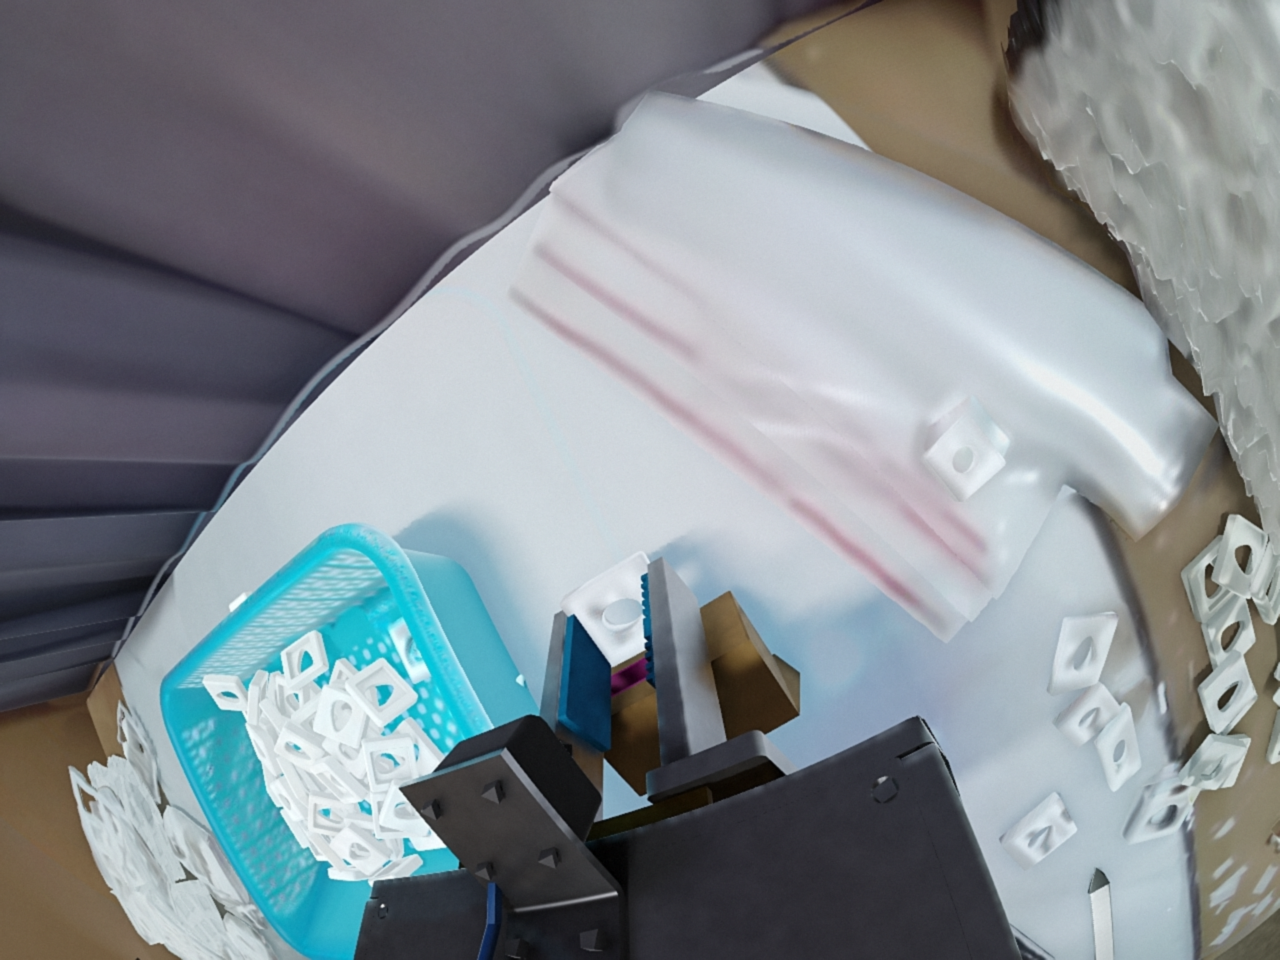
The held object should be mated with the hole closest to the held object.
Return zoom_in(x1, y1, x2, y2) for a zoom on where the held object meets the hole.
zoom_in(550, 530, 740, 720)
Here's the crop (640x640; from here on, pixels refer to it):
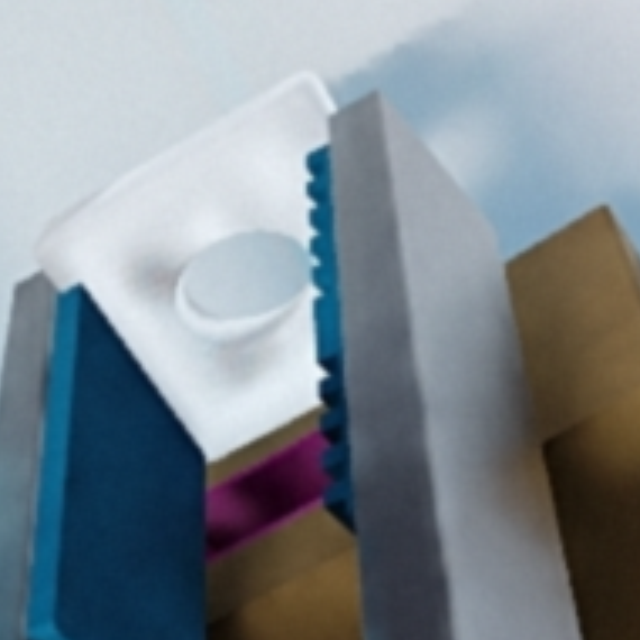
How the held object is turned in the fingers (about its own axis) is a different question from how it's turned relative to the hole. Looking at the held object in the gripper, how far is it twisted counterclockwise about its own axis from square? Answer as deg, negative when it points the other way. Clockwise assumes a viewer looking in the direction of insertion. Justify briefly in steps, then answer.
Across its leading end, its midline runs from (206, 454) to (453, 320)
Square in the fingers, that would run from (208, 447) to (453, 327)
So it's rolled about 5° counterclockwise
Answer: 5
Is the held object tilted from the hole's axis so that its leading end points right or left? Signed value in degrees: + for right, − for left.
-1
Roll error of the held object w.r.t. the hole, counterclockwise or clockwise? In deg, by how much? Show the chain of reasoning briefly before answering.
Across its leading end, its midline runs from (206, 454) to (453, 320)
Matched to the hole, that would run from (205, 457) to (453, 317)
So it's rolled about 3° clockwise
Answer: clockwise, 3°
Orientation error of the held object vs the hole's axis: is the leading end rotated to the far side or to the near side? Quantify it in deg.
near side, 4°
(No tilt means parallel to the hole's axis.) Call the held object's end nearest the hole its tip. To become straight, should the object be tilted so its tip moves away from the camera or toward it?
It should be tilted so its tip moves away from the camera.
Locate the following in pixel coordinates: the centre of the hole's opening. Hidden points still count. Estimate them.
(328, 460)
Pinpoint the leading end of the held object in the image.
(327, 389)
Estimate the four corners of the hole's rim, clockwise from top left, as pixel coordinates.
(180, 510), (479, 343), (491, 401), (173, 576)
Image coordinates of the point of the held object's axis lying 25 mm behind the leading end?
(191, 194)
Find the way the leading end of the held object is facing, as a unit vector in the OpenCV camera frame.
[0.54, 0.84, 0.10]
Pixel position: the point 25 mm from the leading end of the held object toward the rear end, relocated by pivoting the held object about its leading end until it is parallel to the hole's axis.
(189, 201)
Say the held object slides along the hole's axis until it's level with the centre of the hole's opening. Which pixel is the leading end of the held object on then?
(360, 434)
